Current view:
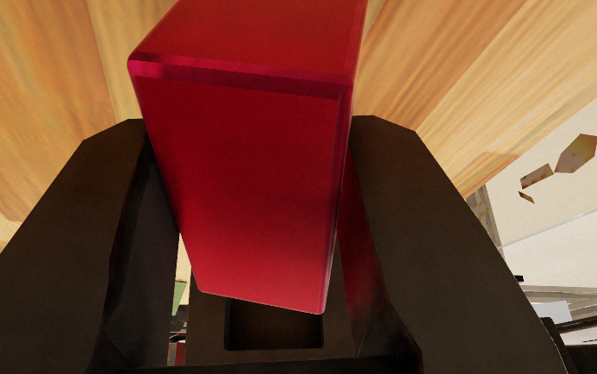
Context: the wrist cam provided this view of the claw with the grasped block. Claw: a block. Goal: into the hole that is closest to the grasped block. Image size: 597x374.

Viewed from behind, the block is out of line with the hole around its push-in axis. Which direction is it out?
Clockwise
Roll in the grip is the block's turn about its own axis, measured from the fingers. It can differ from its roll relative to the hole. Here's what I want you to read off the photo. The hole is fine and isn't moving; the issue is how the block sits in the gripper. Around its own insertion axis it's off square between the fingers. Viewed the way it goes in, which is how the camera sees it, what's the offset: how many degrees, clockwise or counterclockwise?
14.6 degrees clockwise
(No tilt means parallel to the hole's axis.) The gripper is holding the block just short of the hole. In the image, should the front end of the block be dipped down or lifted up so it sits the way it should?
up
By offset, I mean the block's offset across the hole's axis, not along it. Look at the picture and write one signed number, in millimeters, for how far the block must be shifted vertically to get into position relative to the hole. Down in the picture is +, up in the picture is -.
+4.0 mm
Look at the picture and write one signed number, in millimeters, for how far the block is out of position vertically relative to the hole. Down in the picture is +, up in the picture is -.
-4.0 mm
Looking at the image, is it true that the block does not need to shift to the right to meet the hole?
Yes
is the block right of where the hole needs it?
yes
